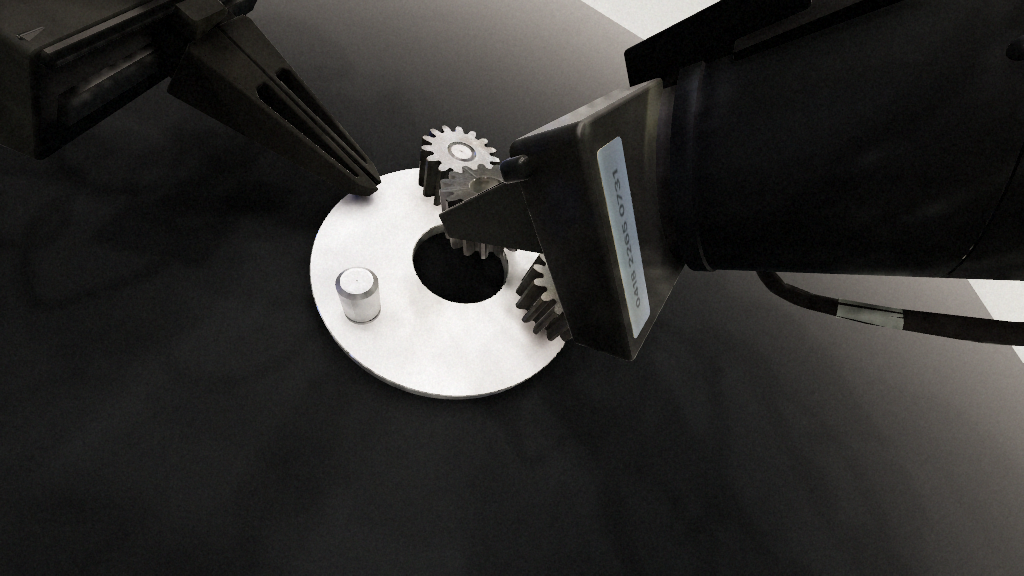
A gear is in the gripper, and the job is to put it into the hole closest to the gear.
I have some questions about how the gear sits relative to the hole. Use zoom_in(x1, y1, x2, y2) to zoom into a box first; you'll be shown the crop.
zoom_in(340, 160, 570, 390)
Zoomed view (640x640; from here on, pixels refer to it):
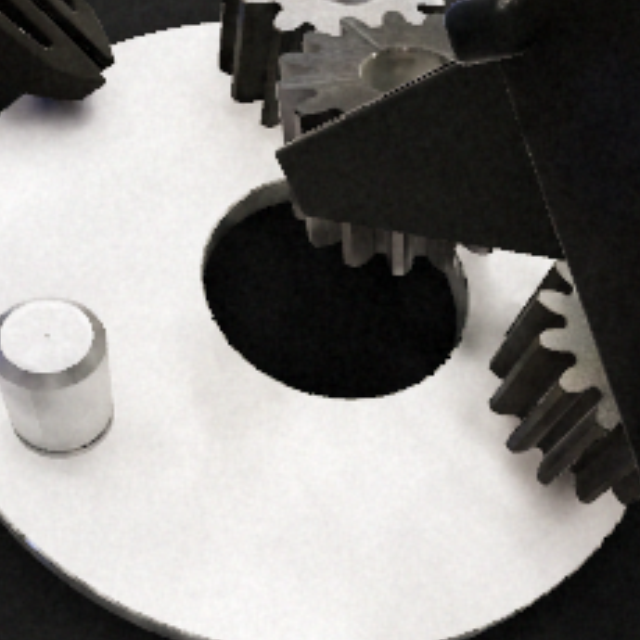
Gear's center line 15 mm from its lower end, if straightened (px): (429, 144)

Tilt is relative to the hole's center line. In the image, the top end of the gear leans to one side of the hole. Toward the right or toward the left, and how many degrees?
Toward the left, 17°

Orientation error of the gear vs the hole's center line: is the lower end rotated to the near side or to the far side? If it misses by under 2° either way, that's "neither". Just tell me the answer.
Near side

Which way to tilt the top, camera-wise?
Toward the camera.

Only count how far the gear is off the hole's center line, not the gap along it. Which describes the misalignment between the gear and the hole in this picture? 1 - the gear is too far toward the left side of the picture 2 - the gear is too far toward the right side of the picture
2

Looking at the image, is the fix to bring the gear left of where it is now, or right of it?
The fix is to bring it left.
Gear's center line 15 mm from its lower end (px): (407, 130)

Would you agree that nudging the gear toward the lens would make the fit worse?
No

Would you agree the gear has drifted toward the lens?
No
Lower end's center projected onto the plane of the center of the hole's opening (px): (392, 239)
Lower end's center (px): (407, 199)
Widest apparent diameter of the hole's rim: 270 px
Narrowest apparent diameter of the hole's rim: 216 px
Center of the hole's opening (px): (341, 279)
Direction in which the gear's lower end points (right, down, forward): [-0.06, 0.67, 0.74]
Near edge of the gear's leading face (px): (377, 274)
